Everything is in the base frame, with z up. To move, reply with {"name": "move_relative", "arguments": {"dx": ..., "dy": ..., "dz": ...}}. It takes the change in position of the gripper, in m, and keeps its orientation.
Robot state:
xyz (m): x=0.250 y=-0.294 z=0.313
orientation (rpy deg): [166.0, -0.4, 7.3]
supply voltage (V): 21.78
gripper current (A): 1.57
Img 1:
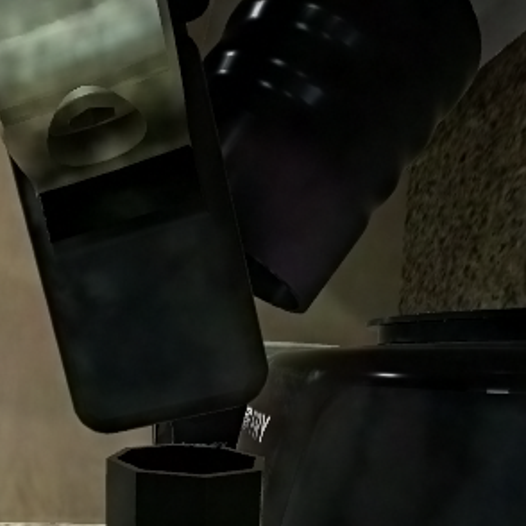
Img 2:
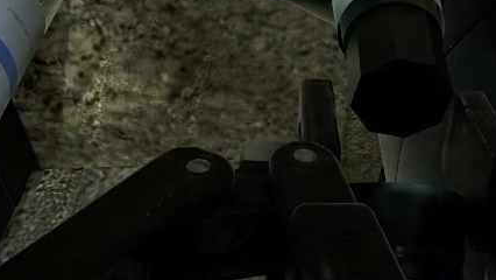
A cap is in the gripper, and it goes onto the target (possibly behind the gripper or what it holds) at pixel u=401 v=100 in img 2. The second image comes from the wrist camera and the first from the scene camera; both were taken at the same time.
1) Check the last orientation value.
[166.0, -0.4, 7.3]
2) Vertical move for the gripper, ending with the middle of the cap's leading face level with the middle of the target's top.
{"name": "move_relative", "arguments": {"dx": 0.000, "dy": 0.000, "dz": -0.031}}
